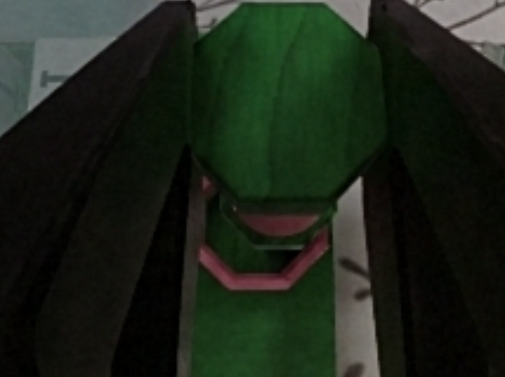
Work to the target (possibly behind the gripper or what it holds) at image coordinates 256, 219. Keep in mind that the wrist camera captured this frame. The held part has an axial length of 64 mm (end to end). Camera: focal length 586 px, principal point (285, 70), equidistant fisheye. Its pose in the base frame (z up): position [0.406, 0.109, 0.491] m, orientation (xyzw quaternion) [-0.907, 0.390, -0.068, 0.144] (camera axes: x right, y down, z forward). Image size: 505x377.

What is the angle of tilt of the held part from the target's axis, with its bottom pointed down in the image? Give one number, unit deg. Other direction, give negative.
4
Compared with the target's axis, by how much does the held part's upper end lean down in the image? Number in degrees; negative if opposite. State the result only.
-4
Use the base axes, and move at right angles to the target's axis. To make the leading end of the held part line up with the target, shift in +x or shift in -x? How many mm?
-x, 6.2 mm
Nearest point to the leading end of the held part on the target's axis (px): (254, 215)
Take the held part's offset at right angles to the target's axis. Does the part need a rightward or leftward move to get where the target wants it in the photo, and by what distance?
Leftward, 5.0 mm
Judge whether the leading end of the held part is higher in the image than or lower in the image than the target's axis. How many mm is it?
Higher, 3.9 mm
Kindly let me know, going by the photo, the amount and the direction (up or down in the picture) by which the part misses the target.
Up, 3.9 mm
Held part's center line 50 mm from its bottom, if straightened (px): (278, 155)
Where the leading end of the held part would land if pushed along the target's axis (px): (278, 203)
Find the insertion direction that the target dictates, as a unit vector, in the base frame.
[0.00, 0.00, -1.00]
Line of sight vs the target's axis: 4°
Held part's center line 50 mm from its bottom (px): (282, 130)
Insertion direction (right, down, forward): [-0.01, 0.31, 0.95]
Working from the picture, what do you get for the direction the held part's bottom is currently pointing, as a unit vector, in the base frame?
[-0.05, -0.04, -1.00]
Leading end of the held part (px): (278, 197)
